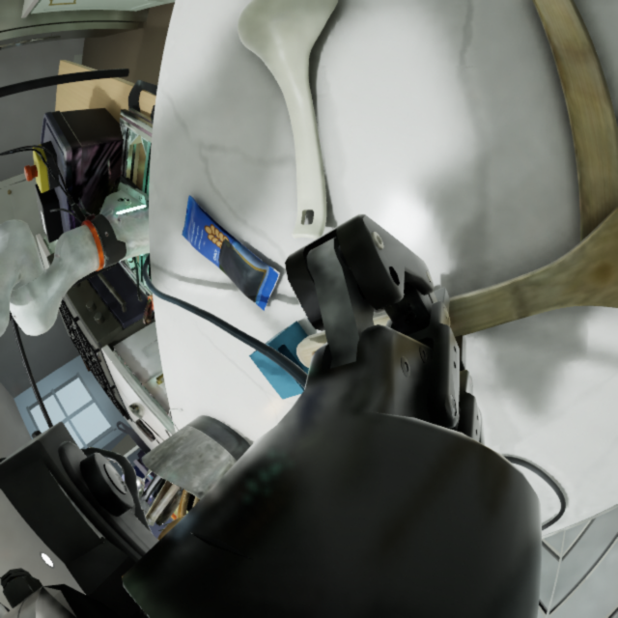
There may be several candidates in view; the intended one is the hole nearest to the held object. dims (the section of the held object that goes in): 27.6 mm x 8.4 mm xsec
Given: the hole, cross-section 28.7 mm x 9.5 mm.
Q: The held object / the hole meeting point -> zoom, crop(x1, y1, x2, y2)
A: crop(240, 310, 340, 410)
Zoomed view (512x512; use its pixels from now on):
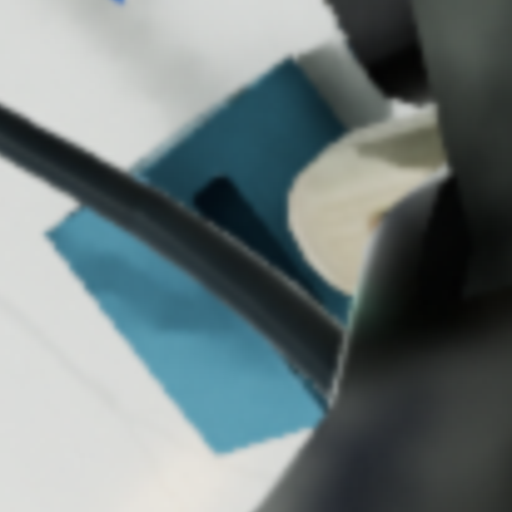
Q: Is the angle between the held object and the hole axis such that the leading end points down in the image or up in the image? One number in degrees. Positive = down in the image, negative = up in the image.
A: -10
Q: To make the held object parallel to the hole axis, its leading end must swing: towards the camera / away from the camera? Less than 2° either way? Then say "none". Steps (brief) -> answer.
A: Leading end at (311, 234)
10 mm back along its center line: (356, 225)
If it were straight, that would be at (348, 216)
The difference has a component of 4.1 px away from the camera
At about 5.03 px/mm, that's 4.1 / 5.03 = 0.8 mm
Its tail end leans asin(0.8 / 10) = 5° that way, so its leading end points towards the camera
Final answer: away
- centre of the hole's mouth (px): (259, 254)
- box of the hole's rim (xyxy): [187, 169, 327, 339]
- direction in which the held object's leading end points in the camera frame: [-0.71, 0.25, 0.66]
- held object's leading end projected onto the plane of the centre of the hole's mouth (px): (259, 260)
